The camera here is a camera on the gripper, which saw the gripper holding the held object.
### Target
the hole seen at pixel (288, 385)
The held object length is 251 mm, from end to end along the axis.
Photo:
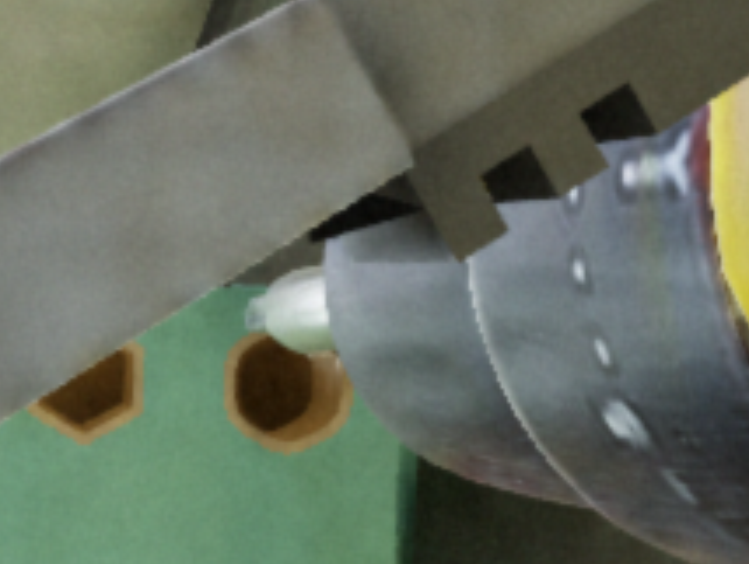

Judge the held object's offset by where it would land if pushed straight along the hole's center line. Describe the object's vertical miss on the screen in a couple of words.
Too far up

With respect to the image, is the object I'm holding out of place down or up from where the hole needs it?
up

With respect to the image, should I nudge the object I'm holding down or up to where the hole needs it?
down

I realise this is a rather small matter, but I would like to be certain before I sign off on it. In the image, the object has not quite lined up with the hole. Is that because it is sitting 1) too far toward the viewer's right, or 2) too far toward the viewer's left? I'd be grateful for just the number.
2

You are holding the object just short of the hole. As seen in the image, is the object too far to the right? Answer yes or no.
No

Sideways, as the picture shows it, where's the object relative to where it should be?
Too far left

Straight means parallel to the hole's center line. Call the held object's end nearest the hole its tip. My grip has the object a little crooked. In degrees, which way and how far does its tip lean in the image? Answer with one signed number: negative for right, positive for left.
13°

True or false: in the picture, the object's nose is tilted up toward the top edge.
False

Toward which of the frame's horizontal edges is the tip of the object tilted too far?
Toward the bottom edge

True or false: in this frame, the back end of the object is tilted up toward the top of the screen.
True
